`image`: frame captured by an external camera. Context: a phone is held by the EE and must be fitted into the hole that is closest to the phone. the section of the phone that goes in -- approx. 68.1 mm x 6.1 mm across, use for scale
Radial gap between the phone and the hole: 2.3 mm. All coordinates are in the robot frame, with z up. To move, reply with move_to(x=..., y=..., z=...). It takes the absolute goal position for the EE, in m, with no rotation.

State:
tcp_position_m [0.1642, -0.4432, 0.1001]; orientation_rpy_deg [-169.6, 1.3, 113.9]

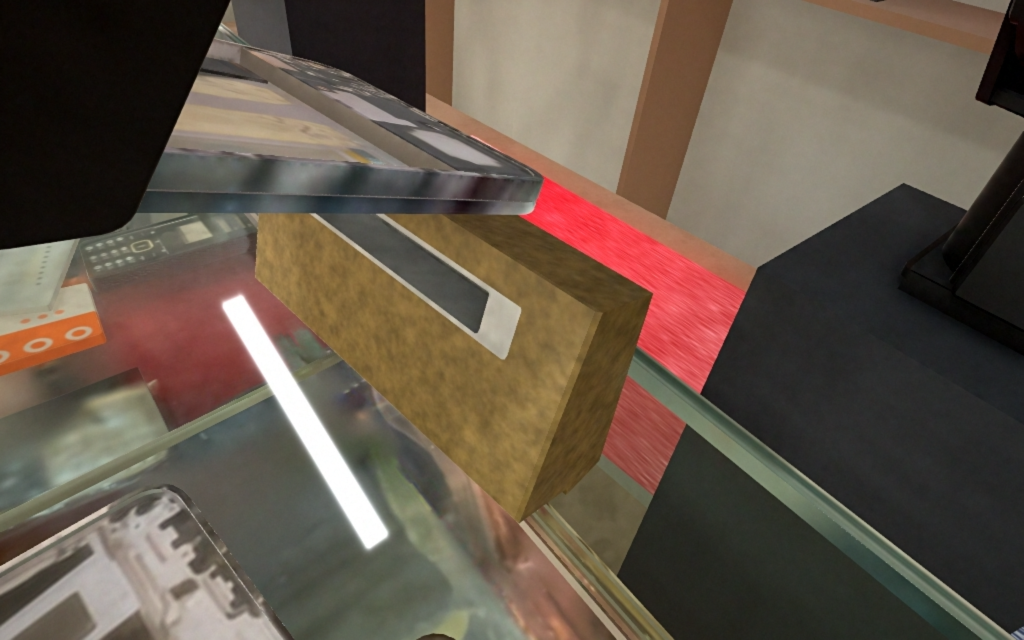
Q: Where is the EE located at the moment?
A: [0.1642, -0.4432, 0.1001]

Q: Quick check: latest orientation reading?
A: [-169.6, 1.3, 113.9]
